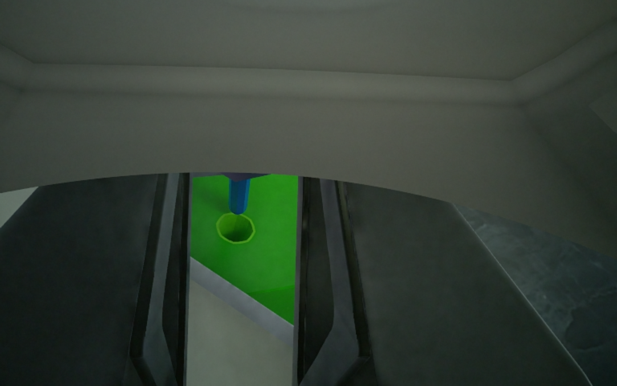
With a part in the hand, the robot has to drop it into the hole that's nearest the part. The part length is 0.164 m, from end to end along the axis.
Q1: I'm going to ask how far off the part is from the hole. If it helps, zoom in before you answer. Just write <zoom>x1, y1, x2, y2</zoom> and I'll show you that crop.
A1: <zoom>170, 130, 350, 310</zoom>
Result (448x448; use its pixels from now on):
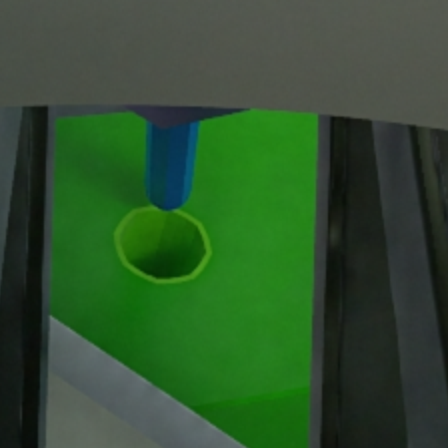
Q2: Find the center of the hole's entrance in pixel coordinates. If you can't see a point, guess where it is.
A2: (162, 243)
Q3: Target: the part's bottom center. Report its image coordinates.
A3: (167, 195)
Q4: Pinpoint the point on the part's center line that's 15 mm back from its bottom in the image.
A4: (170, 151)
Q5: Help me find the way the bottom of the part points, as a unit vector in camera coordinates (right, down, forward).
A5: [-0.13, 0.33, 0.94]
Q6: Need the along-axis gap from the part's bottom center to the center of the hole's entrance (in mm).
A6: 4
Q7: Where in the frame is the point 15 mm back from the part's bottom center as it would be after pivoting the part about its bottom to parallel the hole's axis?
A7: (192, 107)
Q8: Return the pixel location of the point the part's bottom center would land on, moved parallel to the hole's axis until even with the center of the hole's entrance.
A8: (161, 216)
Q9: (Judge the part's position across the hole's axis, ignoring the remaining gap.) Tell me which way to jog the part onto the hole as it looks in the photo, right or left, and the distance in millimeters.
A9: Right, 1 millimeter
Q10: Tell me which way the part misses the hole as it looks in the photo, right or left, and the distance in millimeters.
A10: Left, 1 millimeter
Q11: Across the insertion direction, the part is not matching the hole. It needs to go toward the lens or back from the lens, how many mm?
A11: Toward the lens, 4 mm.
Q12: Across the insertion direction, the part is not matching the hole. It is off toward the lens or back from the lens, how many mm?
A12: Back from the lens, 4 mm.
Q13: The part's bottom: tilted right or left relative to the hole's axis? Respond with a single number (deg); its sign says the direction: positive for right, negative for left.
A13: 3
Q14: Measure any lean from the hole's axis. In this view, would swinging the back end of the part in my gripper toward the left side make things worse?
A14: Yes
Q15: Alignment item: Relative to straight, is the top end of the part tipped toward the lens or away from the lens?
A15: The top end is tipped 23° toward the lens.
